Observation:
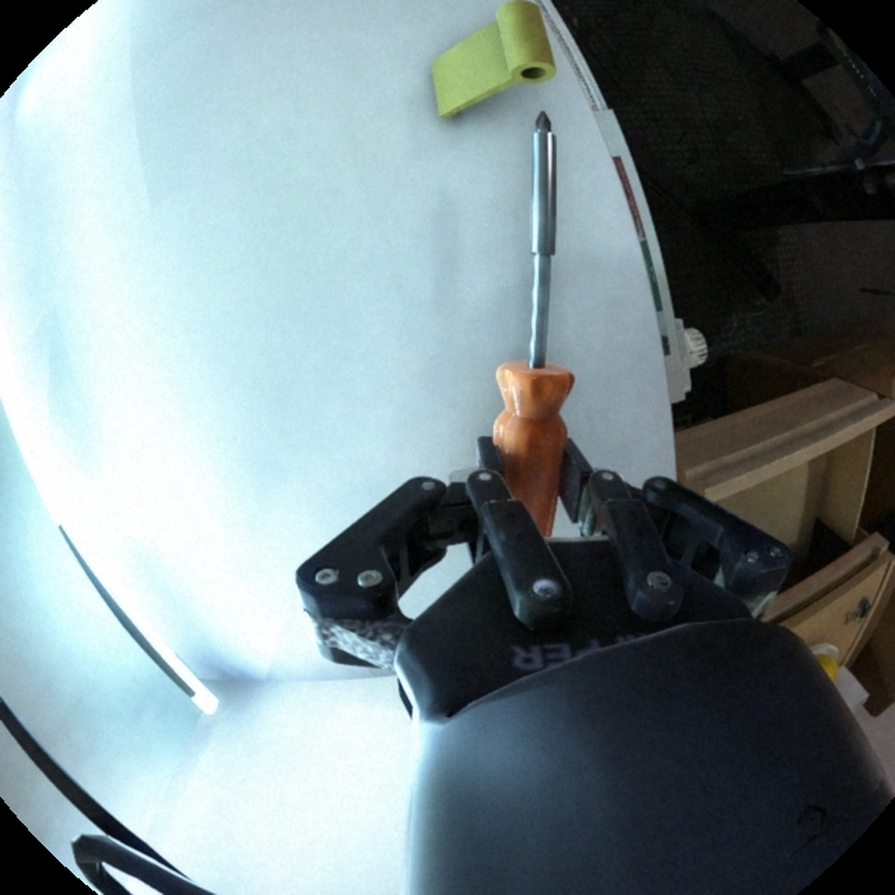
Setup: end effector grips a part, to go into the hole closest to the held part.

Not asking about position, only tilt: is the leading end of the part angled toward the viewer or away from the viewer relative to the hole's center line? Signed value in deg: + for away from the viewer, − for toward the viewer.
0
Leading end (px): [542, 110]
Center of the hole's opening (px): [533, 73]
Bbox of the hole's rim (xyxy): [520, 66, 546, 79]
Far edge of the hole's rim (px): [534, 79]
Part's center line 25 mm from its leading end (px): [543, 168]
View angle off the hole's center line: 58°
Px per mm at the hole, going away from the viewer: 1.2
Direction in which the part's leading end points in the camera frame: [0.01, -0.91, -0.41]
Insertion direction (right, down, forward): [-0.12, -0.92, -0.36]
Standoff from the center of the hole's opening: 19.1 mm
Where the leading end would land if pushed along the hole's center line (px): [534, 72]
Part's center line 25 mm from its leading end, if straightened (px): [553, 168]
